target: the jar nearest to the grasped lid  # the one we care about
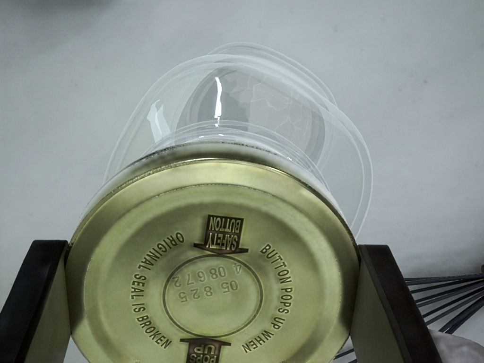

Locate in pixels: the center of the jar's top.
[220, 247]
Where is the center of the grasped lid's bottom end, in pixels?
[213, 272]
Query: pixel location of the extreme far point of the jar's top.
[193, 346]
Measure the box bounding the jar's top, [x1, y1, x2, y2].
[105, 133, 337, 350]
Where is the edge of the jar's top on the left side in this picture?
[106, 217]
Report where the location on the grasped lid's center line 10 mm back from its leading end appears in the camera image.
[214, 298]
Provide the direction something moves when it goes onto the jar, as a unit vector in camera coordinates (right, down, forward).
[0.07, -0.28, 0.96]
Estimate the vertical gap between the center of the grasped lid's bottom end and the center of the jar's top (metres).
0.014 m
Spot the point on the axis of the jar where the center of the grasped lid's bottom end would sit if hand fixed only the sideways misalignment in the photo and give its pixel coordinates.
[213, 270]
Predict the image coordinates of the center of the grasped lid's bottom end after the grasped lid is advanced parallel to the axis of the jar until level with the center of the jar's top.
[219, 249]
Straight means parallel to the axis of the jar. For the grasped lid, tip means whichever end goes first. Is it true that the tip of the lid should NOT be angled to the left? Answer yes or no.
yes
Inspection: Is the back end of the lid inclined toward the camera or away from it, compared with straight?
The back end is inclined 6° away from the camera.
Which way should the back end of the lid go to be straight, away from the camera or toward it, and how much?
Toward the camera, 6 degrees.
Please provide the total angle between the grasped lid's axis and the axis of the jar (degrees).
11°
